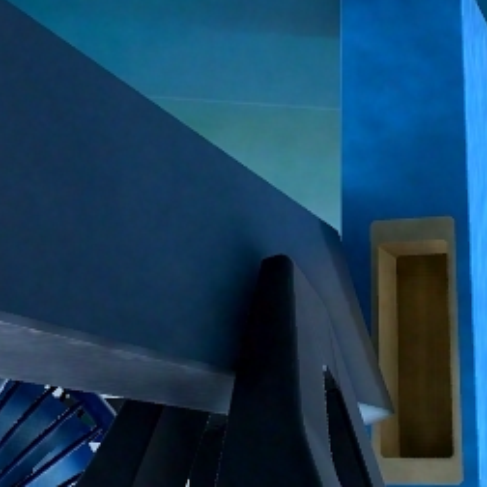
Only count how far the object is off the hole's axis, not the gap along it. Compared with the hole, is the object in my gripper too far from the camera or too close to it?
It's too far from the camera.
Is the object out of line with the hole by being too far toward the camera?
No
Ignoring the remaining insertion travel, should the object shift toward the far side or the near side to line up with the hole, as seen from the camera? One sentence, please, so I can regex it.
It should shift toward the near side.
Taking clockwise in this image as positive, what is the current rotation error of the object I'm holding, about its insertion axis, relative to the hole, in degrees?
-18°
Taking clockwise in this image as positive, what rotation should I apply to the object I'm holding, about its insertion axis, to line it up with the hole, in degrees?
+18°
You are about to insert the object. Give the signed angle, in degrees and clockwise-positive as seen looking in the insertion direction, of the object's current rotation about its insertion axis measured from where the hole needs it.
-18°
